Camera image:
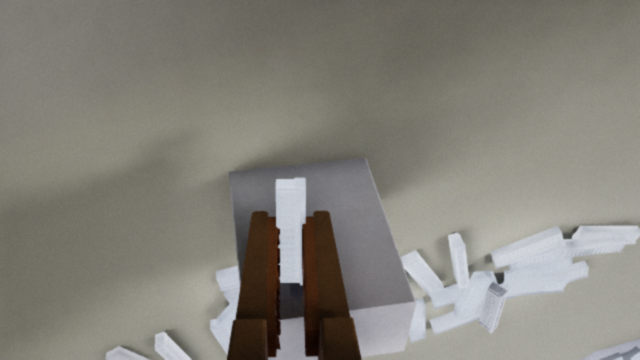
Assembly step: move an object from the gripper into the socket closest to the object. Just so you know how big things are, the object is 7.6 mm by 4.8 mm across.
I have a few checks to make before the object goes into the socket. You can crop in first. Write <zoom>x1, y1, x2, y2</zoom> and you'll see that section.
<zoom>200, 180, 340, 320</zoom>
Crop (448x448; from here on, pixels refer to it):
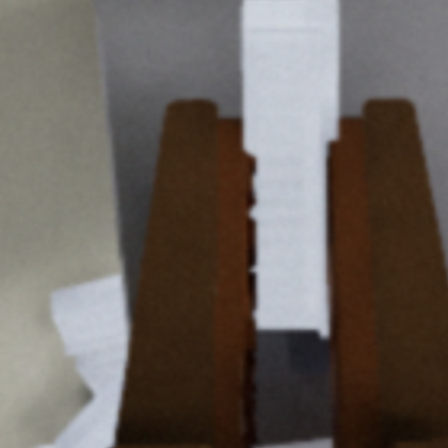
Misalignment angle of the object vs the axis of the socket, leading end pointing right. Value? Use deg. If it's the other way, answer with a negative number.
0
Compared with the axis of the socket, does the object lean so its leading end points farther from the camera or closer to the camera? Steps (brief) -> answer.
If it were straight, the object would be seen about 36° from end-on
It's seen about 53° from end-on
Its back end leans 53 - 36 = 17° farther from the camera, so its leading end points closer to the camera
Answer: Closer
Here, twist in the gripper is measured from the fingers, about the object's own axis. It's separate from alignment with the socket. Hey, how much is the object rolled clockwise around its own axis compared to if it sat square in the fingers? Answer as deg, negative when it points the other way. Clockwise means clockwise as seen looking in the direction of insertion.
1
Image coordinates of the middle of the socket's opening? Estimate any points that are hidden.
[342, 337]
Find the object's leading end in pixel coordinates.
[291, 321]
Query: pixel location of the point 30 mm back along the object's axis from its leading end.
[290, 18]
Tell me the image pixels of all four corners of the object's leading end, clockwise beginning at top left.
[248, 304], [334, 303], [335, 337], [247, 338]
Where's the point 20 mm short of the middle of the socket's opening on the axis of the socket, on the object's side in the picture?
[346, 190]
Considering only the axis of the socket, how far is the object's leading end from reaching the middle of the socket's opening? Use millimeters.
2.0 mm
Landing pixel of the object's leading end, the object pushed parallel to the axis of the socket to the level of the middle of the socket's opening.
[291, 334]
